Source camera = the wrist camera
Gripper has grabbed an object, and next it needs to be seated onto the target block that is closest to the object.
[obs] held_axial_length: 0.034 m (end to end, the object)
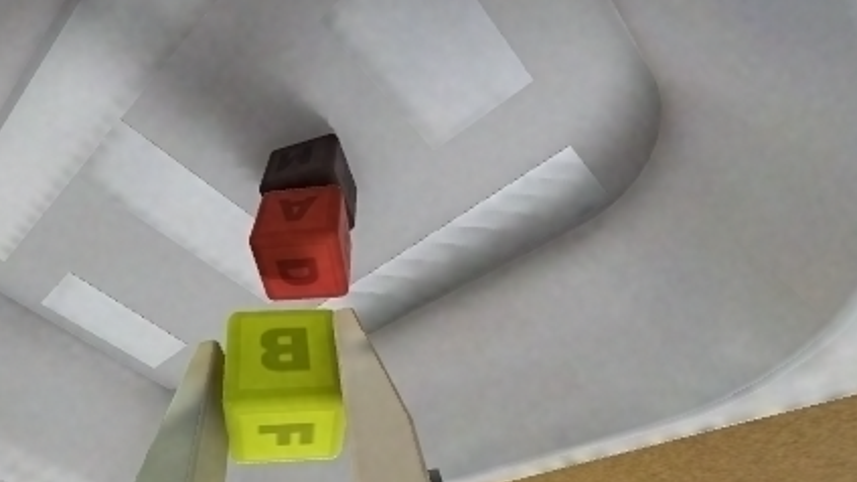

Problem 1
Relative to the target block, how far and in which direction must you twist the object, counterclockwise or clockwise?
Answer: Twist it 13° counterclockwise.

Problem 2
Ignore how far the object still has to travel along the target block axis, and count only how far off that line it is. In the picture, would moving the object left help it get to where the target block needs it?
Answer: No

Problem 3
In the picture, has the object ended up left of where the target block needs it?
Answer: Yes

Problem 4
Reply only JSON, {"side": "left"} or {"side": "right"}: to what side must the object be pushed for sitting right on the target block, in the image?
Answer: {"side": "right"}

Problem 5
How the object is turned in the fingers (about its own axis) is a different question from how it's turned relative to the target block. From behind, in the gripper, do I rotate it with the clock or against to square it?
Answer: against

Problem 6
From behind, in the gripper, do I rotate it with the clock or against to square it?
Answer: against

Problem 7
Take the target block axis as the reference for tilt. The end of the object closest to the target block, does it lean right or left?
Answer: It leans left.

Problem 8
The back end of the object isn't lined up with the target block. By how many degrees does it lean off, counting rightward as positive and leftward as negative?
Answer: +10°

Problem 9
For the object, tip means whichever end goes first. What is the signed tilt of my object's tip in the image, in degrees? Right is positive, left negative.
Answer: -10°
